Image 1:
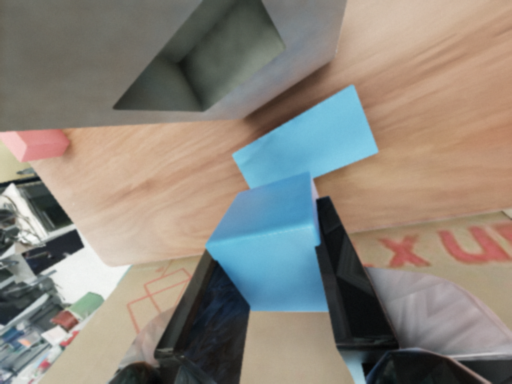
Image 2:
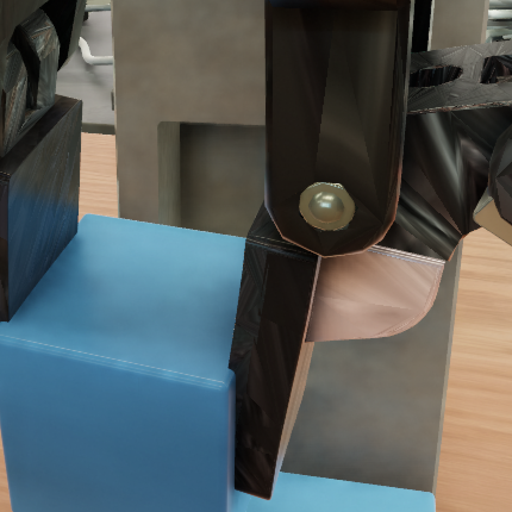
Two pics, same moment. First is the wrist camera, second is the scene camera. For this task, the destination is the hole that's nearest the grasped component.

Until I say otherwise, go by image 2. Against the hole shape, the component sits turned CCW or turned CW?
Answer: CW
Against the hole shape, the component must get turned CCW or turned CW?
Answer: CCW
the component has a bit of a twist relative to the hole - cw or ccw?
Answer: cw
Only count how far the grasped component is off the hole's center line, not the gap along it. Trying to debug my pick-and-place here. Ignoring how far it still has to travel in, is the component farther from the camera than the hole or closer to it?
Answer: Farther
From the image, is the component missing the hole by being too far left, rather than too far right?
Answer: Yes
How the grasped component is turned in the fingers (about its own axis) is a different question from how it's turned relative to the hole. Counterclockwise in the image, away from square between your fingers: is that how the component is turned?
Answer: Yes
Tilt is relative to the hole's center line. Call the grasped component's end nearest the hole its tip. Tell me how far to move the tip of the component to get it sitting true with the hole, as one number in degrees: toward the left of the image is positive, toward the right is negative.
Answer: 3.0°
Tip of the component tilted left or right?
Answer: Right
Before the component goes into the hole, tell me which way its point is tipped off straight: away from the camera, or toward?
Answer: Toward
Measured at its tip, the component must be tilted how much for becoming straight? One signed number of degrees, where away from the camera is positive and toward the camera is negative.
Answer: +9.7°
